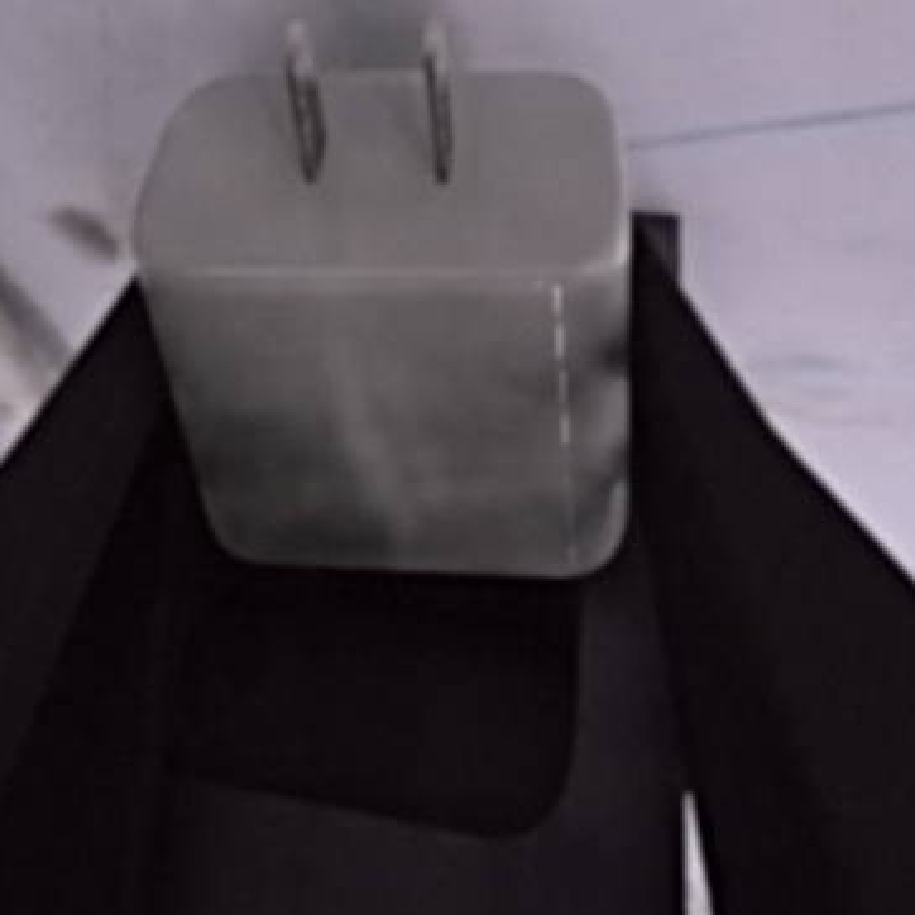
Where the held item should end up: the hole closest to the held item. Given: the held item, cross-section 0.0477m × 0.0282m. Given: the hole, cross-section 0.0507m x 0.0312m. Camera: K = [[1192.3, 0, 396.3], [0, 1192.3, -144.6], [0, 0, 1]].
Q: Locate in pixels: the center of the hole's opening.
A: [343, 629]

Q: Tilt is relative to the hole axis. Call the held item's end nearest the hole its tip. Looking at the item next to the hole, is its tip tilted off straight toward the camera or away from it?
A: Its tip is tilted off toward the camera.

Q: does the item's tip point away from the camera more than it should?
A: no

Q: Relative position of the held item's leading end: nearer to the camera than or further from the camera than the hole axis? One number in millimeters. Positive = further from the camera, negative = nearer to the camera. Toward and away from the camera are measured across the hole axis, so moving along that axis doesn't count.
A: 15.0

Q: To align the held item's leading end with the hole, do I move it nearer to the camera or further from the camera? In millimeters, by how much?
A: 15.0 mm nearer

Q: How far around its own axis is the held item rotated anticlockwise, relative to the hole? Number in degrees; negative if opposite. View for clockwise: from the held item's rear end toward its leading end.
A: 6

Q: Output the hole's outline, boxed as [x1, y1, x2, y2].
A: [97, 468, 581, 836]

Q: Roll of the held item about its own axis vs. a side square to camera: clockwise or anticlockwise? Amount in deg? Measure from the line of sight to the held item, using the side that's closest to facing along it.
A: 12° clockwise

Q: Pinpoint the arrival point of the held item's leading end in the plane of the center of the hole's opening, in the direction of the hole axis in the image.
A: [421, 473]

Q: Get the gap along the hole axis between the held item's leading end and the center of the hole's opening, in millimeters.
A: 2.9

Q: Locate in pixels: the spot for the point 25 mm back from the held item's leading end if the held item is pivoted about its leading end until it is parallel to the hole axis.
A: [404, 334]

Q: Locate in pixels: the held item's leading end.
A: [420, 460]

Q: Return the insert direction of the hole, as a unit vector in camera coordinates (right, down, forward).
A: [0.08, 0.83, 0.56]

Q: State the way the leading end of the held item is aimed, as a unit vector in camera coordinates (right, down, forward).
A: [0.09, 0.86, 0.50]

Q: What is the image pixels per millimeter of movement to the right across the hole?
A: 9.3

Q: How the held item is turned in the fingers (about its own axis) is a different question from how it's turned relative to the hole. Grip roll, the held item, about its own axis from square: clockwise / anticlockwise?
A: clockwise
